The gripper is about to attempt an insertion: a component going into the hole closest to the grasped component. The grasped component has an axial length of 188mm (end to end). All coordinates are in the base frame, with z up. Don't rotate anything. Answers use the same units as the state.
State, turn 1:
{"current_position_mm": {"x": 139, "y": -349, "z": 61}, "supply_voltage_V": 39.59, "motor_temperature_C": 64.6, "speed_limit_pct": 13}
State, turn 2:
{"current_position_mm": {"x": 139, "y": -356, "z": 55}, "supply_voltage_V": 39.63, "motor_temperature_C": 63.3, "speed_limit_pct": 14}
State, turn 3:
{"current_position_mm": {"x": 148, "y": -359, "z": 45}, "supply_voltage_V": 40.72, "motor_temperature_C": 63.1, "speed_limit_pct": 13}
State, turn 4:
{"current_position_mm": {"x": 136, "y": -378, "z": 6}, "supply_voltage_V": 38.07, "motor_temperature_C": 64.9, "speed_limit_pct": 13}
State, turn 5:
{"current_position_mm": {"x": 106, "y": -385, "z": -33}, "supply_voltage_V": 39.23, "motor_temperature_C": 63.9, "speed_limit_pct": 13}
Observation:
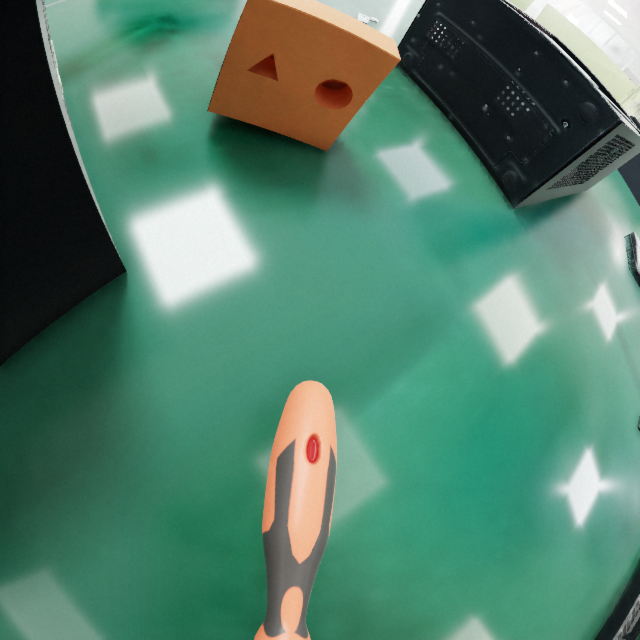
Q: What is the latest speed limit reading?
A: 13%

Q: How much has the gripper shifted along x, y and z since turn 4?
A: {"x": -30, "y": -7, "z": -39}
